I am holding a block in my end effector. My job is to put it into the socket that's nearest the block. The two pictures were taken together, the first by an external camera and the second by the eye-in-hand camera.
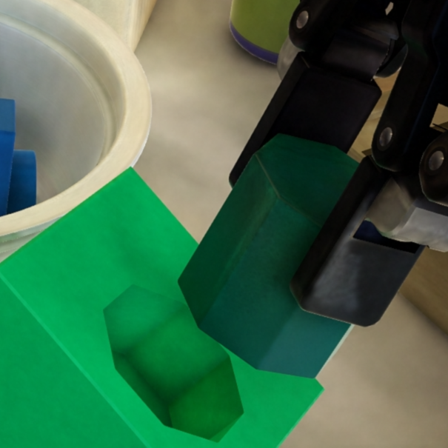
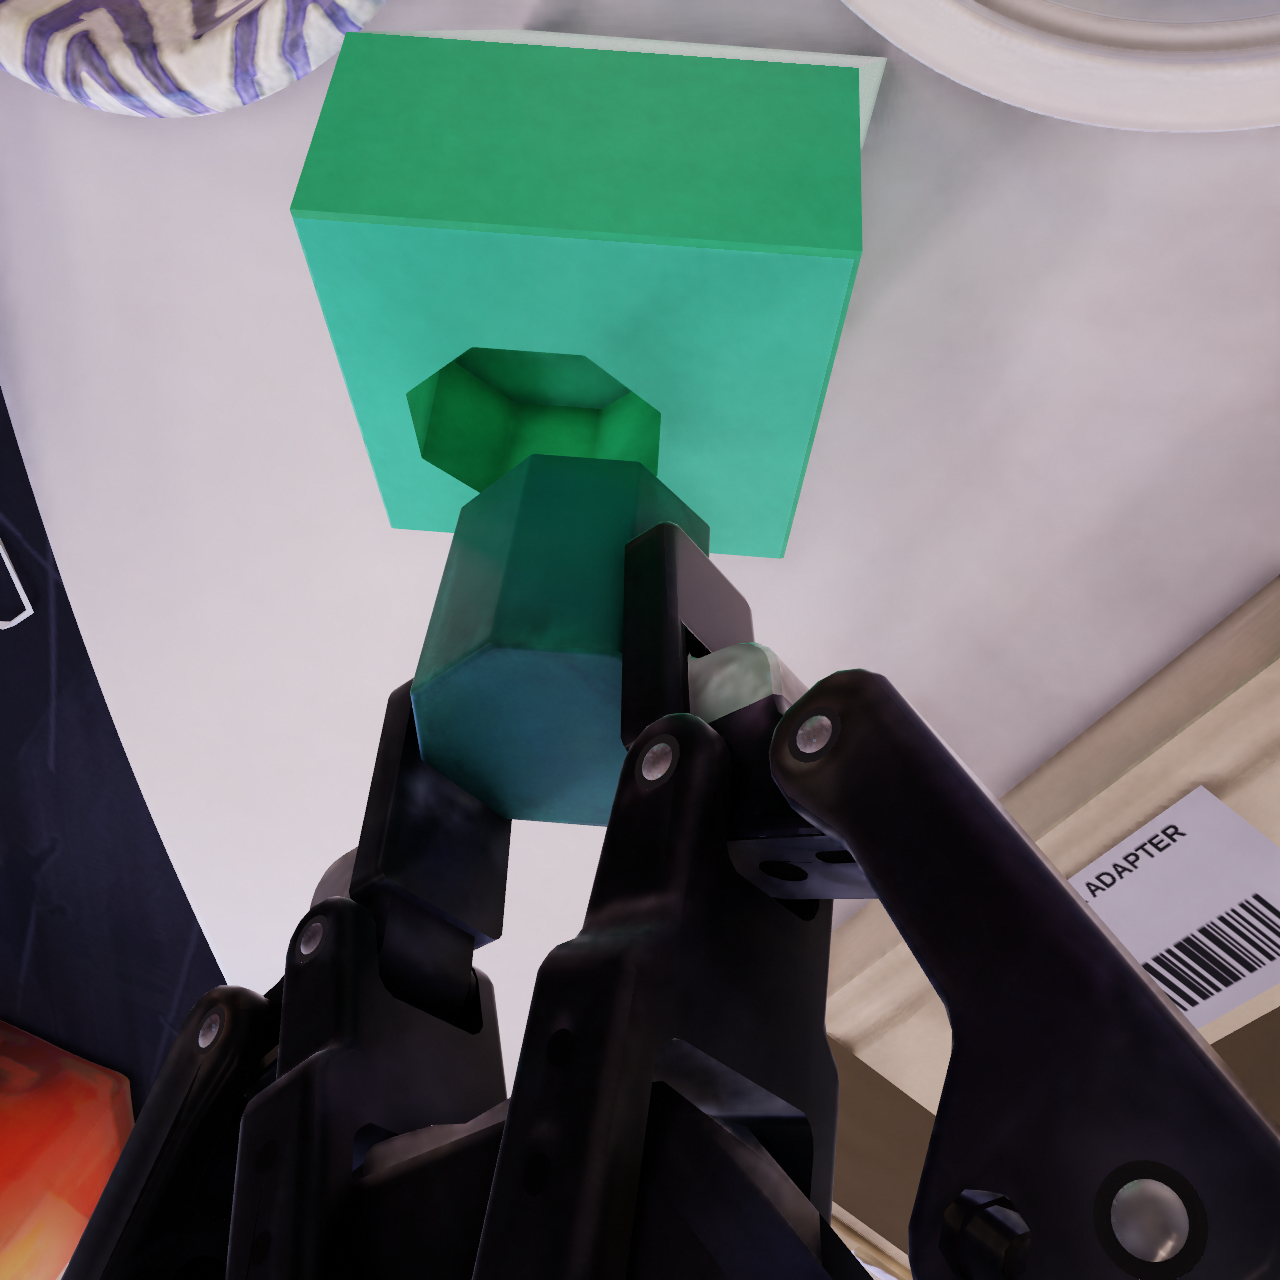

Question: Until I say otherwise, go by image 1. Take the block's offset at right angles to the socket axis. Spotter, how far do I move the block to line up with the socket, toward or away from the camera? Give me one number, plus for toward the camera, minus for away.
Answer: +10.2 mm
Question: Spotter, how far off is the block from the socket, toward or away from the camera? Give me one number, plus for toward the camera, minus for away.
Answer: -10.2 mm
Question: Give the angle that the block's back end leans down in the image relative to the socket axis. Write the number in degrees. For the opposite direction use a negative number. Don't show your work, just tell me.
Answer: -15.9
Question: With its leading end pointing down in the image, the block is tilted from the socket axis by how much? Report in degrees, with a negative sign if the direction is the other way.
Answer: +15.9
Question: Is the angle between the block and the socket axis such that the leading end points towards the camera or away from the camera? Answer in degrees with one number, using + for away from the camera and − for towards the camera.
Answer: +0.9
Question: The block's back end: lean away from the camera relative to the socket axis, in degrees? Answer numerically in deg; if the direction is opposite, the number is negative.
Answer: -0.9
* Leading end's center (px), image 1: [256, 317]
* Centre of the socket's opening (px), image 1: [174, 361]
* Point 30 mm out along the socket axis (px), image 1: [260, 291]
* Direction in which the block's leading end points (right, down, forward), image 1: [-0.43, 0.76, 0.49]
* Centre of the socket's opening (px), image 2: [536, 436]
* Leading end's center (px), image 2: [585, 553]
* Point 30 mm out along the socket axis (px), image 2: [512, 593]
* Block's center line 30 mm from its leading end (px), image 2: [564, 694]
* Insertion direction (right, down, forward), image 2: [0.08, -0.88, 0.46]
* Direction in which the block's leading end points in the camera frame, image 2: [0.07, -0.72, 0.69]
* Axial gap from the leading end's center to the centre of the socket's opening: 18.9 mm
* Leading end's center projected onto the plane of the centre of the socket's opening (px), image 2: [596, 458]
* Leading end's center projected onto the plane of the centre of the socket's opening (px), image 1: [203, 360]
